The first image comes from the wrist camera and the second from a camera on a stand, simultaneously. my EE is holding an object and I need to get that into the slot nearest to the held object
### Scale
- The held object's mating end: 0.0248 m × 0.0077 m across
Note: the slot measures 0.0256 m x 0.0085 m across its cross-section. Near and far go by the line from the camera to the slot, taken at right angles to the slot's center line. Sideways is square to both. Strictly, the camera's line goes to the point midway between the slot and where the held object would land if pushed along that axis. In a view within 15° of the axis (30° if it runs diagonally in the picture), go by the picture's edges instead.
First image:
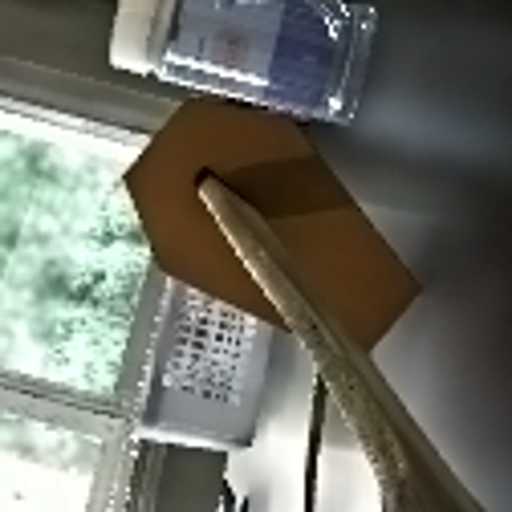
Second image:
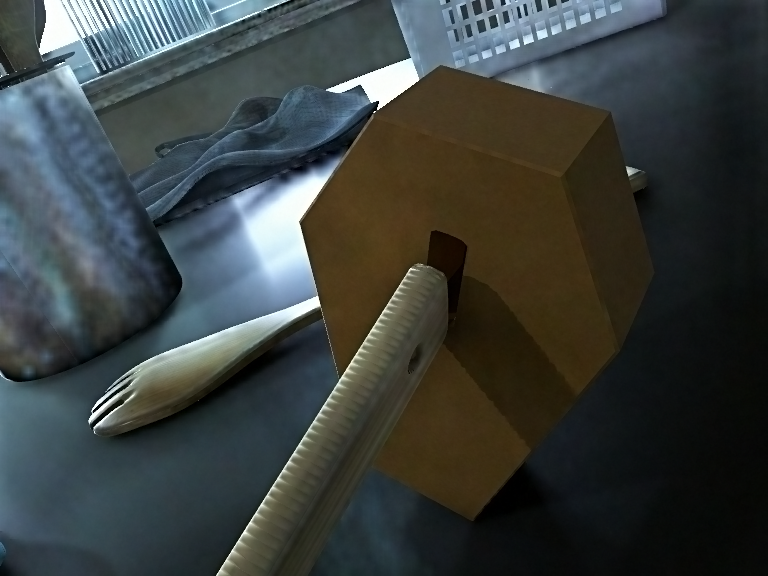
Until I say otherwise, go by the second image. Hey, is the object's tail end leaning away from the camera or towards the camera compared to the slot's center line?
Away
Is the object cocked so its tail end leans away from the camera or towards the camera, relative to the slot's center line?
Away
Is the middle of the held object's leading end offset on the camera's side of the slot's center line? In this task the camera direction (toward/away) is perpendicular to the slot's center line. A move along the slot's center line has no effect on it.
No
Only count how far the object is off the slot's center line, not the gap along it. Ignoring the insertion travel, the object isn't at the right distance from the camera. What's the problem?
It's too far from the camera.
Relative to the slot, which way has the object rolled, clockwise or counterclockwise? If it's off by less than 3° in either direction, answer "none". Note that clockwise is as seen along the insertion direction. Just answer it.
none
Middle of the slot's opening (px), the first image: (223, 194)
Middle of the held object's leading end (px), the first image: (227, 199)
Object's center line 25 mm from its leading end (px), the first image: (239, 220)
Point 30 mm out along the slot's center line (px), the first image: (221, 206)
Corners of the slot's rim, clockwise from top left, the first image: (204, 164), (257, 207), (242, 224), (190, 181)
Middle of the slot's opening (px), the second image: (442, 281)
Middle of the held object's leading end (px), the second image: (435, 294)
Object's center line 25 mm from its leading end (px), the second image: (377, 384)
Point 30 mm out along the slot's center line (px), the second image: (371, 367)
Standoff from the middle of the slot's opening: 3 mm
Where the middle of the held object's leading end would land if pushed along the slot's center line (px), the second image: (440, 287)
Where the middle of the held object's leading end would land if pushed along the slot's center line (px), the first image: (227, 198)
